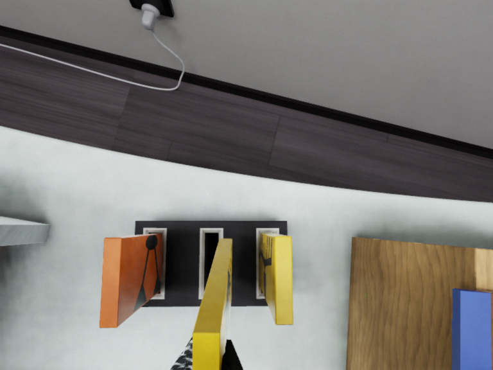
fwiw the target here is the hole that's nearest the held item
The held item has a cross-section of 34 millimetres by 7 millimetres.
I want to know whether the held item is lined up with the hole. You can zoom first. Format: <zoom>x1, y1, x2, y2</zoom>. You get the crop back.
<zoom>120, 170, 320, 370</zoom>
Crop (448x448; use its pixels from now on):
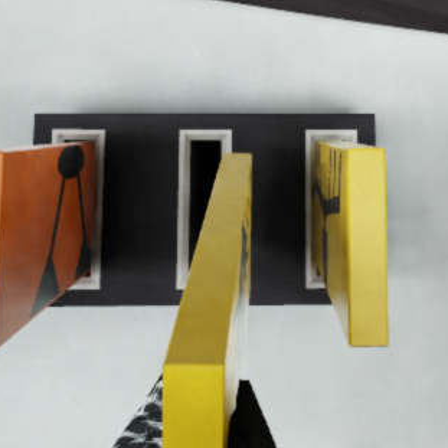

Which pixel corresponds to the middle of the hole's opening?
[204, 208]

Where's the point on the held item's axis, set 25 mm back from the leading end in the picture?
[229, 264]

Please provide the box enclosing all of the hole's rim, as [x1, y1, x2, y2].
[183, 136, 224, 281]

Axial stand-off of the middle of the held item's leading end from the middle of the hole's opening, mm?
Hard to tell when looking along the axis: about 9 to 29 mm. A look from the side would help.

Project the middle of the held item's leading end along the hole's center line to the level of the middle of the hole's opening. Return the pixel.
[238, 213]

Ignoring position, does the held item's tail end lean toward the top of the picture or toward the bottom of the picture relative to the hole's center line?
down

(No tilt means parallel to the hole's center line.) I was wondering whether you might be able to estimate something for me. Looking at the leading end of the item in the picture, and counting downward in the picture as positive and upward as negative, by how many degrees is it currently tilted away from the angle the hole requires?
-13°

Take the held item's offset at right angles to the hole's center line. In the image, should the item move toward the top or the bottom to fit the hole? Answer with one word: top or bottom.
top

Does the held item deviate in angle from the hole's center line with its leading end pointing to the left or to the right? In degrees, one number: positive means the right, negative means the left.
1

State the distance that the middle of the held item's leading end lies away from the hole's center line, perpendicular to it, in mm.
9
